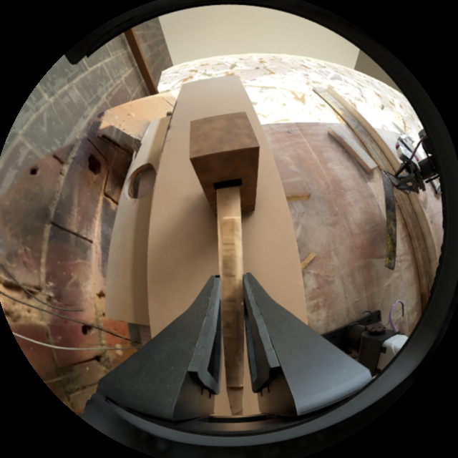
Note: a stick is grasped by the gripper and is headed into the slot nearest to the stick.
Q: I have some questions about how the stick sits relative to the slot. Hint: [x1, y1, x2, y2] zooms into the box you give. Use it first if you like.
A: [190, 170, 290, 270]
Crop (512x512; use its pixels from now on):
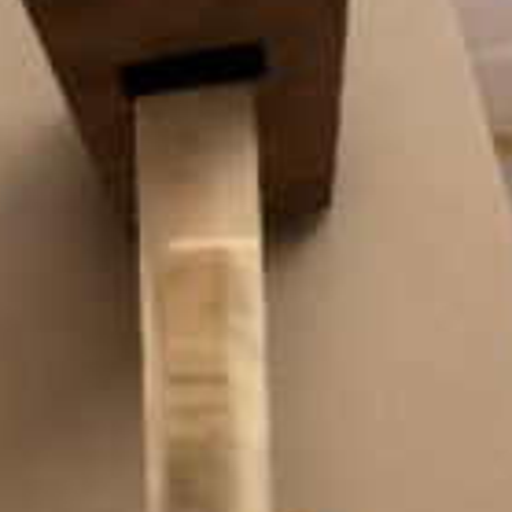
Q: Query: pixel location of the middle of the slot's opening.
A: [192, 71]
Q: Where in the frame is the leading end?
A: [196, 90]
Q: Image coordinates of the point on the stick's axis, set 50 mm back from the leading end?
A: [216, 442]
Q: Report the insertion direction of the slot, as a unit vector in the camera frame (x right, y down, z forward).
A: [-0.13, -0.93, 0.35]
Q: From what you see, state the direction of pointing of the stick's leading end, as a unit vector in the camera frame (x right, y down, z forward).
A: [-0.05, -0.94, 0.33]
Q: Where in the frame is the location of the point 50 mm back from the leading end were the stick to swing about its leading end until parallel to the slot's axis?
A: [252, 438]
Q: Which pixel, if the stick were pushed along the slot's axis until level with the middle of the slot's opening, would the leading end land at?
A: [194, 78]
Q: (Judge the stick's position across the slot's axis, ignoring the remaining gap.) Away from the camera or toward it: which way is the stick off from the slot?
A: away
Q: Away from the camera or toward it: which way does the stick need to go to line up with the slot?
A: toward
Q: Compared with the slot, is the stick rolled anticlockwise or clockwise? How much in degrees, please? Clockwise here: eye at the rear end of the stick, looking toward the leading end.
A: Clockwise, 3.1°
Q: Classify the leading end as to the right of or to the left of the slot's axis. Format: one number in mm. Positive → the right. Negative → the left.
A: 0.2
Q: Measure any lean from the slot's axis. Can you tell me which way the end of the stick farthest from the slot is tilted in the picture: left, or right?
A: Left
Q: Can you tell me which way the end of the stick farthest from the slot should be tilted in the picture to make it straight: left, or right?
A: Right
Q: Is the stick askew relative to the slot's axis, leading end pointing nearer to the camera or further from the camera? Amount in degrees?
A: Nearer, 0.5°
